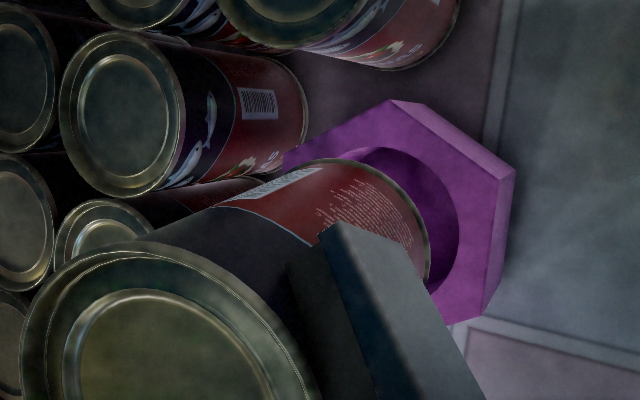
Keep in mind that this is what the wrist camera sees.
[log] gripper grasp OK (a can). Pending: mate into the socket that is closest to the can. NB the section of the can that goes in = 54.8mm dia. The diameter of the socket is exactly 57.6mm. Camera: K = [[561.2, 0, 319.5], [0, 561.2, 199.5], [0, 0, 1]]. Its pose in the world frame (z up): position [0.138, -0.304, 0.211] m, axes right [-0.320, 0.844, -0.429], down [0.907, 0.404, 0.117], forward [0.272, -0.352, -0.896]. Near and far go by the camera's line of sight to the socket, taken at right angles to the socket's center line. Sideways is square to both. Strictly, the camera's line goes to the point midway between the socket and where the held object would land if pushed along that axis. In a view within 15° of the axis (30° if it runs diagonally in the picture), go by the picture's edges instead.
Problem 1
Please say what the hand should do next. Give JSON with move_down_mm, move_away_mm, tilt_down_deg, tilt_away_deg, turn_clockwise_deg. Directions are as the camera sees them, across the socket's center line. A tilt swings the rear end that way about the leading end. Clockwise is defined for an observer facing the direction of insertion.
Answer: {"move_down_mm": -0.4, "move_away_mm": -0.2, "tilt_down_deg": -7, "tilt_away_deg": 2, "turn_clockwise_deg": 0}
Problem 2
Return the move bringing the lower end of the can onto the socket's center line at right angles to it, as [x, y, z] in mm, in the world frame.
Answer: [-0.4, -0.2, 0.0]
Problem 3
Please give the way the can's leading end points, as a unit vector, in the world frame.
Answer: [-0.05, -0.11, -0.99]
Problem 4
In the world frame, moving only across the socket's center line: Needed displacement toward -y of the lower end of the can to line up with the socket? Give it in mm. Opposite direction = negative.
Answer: +0.2
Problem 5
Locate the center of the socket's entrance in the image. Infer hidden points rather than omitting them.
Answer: (375, 229)
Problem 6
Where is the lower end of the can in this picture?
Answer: (337, 249)
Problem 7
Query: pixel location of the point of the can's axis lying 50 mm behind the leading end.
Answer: (263, 318)
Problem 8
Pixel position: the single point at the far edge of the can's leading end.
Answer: (266, 284)
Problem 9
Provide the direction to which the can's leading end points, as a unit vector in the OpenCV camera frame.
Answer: [0.35, -0.21, 0.91]
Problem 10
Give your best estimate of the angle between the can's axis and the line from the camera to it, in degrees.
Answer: 25.5 deg
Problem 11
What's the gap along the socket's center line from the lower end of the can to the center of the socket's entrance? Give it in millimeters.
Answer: 32.9 mm
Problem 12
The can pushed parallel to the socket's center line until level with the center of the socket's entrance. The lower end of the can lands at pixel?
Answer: (375, 231)
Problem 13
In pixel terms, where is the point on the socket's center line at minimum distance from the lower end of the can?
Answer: (337, 248)
